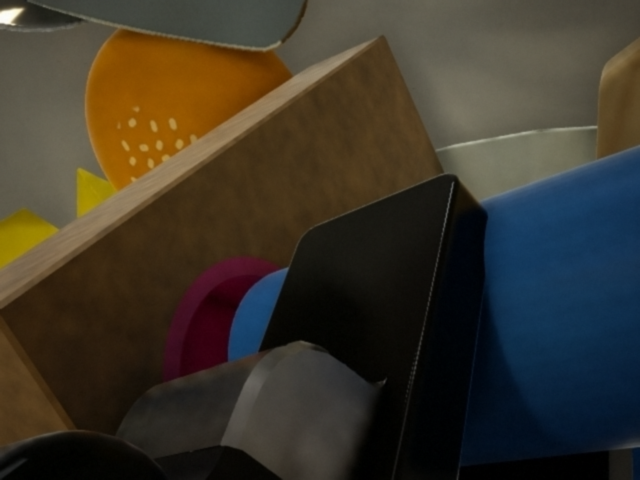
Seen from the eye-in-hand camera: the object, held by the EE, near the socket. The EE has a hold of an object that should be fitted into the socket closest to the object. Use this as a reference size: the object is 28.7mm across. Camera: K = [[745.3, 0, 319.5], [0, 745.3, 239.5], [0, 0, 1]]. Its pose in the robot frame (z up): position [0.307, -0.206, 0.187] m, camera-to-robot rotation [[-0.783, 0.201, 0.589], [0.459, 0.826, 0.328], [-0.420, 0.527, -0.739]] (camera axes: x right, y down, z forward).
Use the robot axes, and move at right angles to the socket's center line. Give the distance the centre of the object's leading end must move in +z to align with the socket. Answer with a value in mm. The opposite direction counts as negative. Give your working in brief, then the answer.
Move down in the image ≈ 0.3 mm, along [0.00, 0.81, 0.59]
Move away from the camera ≈ -2.2 mm, along [0.00, 0.59, -0.81]
z: 0.3 × 0.59 + -2.2 × -0.81 = 2.0 mm
Answer: +2.0

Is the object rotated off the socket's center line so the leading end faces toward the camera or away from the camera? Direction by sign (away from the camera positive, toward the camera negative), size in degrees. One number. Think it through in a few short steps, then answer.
Leading end at [301, 373]
30 mm back along its center line: [496, 328]
If it were straight, that would be at [503, 348]
The difference has a component of 3.0 px toward the camera
At about 3.7 px/mm, that's 3.0 / 3.7 = 0.8 mm
Its back end leans asin(0.8 / 30) = 2° that way, so its leading end points away from the camera
Answer: +2

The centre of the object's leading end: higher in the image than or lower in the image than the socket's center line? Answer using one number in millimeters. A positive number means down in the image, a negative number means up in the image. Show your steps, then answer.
Leading end at [301, 373], socket at [261, 380]
Gap along the axis ≈ 5.5 mm
Pushed straight in, it lands at [271, 377]
Its miss has a component of 2.4 px up in the image
Scale that way ≈ 7.21 px/mm
Offset = 2.4 / 7.21 = 0.3 mm
Answer: -0.3

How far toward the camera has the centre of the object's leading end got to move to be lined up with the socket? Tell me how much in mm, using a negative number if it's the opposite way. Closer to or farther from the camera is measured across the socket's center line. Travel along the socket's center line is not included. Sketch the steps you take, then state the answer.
Leading end at [301, 373], socket at [261, 380]
Gap along the axis ≈ 5.5 mm
Pushed straight in, it lands at [271, 377]
Its miss has a component of 10.5 px away from the camera
Scale that way ≈ 4.77 px/mm
Offset = 10.5 / 4.77 = 2.2 mm
Answer: +2.2

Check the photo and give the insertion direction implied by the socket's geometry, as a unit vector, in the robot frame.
[1.00, 0.00, 0.00]

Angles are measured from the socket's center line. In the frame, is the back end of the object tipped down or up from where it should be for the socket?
up

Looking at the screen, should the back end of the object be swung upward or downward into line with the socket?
downward

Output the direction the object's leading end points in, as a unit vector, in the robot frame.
[1.00, 0.08, 0.02]

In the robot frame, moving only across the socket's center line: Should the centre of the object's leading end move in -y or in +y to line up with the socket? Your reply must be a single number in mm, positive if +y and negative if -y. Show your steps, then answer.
Move down in the image ≈ 0.3 mm, along [0.00, 0.81, 0.59]
Move away from the camera ≈ -2.2 mm, along [0.00, 0.59, -0.81]
y: 0.3 × 0.81 + -2.2 × 0.59 = -1.1 mm
Answer: -1.1
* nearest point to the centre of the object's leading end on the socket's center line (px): [291, 377]
